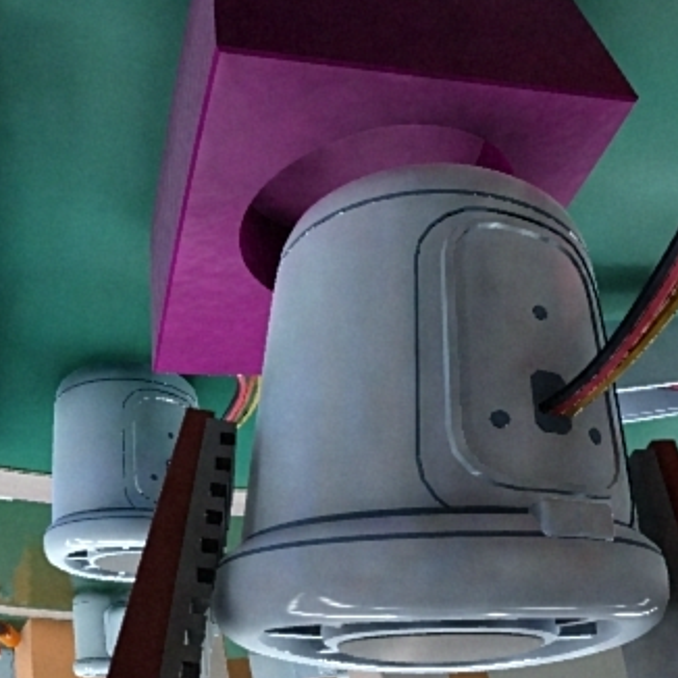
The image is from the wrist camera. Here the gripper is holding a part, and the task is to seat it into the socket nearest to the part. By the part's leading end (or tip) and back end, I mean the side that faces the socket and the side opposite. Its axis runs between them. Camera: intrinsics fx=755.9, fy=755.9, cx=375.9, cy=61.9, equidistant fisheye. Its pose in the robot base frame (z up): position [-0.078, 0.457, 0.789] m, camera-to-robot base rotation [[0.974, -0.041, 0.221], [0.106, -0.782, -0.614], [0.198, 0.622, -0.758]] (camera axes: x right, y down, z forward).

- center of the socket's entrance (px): [382, 229]
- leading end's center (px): [433, 259]
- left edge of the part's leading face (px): [295, 273]
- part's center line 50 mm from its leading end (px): [439, 551]
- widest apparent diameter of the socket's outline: 283 px
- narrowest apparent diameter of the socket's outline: 174 px
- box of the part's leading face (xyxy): [290, 157, 576, 335]
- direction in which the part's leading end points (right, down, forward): [0.03, -0.60, 0.80]
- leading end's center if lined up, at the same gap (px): [397, 285]
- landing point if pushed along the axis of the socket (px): [416, 203]
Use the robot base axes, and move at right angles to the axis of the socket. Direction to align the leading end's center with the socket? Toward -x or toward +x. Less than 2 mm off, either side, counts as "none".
-x
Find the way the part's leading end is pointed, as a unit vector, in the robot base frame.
[0.23, -0.02, -0.97]
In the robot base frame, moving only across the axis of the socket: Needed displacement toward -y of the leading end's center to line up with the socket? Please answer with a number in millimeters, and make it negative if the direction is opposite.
+6.7
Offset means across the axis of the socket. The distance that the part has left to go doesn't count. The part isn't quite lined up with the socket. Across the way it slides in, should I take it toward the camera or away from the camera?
away
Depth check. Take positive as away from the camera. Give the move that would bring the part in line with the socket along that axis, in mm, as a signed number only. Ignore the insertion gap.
+4.8
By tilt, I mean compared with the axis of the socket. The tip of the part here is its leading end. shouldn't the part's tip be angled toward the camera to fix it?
yes
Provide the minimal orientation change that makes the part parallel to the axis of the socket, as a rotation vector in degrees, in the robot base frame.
[1, 13, 0]
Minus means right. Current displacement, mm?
-7.1 mm
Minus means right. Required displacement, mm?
7.1 mm
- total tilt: 13 degrees
